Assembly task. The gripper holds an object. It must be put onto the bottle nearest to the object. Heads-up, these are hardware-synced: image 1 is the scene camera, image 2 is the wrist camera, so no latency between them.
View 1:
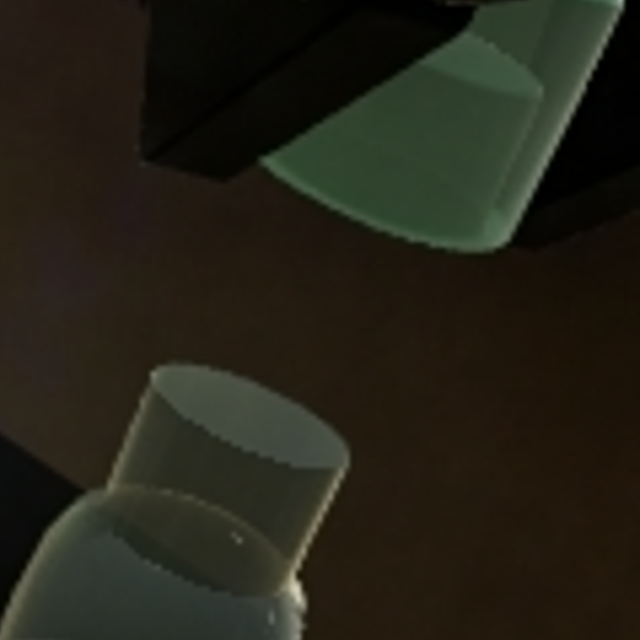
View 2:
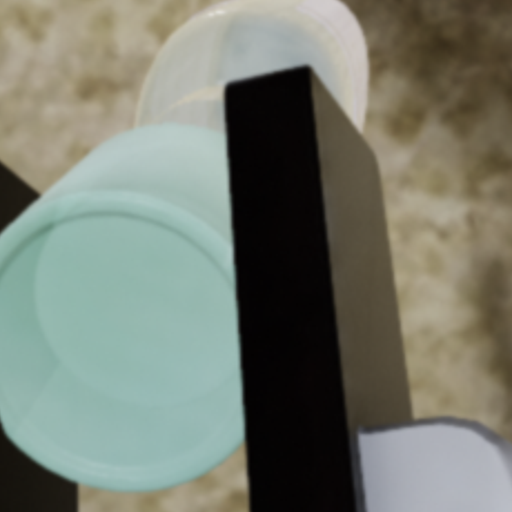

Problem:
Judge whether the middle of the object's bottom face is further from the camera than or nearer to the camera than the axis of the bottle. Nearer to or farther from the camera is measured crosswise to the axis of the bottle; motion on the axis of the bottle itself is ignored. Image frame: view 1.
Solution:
Nearer
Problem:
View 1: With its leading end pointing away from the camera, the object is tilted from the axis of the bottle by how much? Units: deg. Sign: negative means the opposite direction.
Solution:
8
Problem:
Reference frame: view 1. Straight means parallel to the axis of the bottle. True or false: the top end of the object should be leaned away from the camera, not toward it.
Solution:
True
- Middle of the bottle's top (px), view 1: [252, 415]
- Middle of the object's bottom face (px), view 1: [373, 180]
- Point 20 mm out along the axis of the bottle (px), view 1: [345, 204]
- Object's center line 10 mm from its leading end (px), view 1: [422, 63]
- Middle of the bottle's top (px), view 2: [208, 185]
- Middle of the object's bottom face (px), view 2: [179, 249]
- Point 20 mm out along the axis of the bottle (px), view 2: [174, 227]
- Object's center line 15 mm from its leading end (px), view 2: [134, 317]
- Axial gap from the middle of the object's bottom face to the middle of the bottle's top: 22.9 mm
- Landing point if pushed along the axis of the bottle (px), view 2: [217, 197]
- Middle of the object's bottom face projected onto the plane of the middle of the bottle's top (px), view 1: [264, 424]
